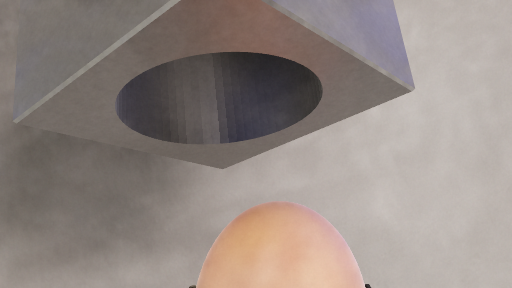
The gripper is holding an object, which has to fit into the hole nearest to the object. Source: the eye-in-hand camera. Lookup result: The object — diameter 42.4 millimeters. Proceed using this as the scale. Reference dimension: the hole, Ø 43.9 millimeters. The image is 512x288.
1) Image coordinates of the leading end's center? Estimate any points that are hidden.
(279, 202)

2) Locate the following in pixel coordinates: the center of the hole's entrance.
(221, 106)

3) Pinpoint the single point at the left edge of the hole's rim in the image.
(119, 118)

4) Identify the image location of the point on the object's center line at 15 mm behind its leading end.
(279, 261)

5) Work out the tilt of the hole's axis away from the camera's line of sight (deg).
65

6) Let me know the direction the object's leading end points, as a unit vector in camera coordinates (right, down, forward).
[0.00, -0.93, 0.36]

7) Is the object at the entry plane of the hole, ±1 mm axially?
no

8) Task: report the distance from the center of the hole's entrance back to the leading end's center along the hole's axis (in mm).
15

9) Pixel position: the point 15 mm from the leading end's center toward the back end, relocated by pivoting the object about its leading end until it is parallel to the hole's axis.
(286, 261)

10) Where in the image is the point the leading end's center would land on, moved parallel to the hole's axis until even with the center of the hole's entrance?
(272, 149)

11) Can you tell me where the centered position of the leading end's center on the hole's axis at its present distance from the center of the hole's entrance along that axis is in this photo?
(227, 172)

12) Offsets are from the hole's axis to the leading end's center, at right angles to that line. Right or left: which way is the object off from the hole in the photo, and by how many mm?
Right, 11 mm

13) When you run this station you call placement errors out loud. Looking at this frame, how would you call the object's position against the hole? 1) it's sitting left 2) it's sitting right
2

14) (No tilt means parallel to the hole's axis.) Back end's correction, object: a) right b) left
a

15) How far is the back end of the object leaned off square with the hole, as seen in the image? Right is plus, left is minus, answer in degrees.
-7°

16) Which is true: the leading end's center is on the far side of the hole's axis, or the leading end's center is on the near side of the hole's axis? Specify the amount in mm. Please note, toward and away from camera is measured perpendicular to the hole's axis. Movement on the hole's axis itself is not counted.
30 mm to the far side
